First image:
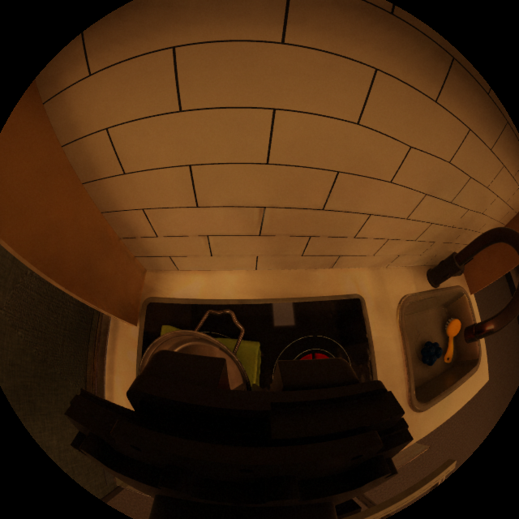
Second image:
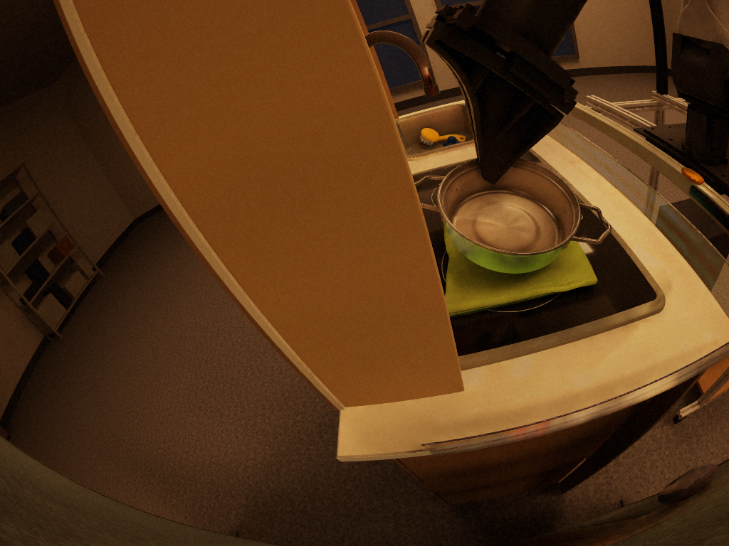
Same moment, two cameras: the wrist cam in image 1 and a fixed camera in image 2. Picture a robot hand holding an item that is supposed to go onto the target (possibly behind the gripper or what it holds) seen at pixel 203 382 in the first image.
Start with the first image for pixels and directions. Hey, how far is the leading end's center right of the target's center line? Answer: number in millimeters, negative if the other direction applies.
1.5
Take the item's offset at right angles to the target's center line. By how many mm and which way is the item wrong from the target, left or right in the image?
1.5 mm right
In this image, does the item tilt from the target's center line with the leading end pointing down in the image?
No
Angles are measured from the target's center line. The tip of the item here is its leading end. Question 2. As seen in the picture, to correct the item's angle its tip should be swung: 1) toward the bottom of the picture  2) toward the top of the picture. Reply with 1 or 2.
1
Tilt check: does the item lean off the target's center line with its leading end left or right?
Right
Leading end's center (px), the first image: (202, 384)
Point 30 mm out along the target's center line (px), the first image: (196, 385)
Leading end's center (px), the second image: (506, 227)
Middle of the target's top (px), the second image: (508, 245)
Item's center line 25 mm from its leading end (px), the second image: (509, 201)
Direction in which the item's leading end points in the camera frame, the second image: [0.21, 0.60, 0.77]
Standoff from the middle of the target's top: 15.9 mm
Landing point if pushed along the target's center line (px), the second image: (507, 244)
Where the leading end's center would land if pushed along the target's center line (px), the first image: (205, 382)
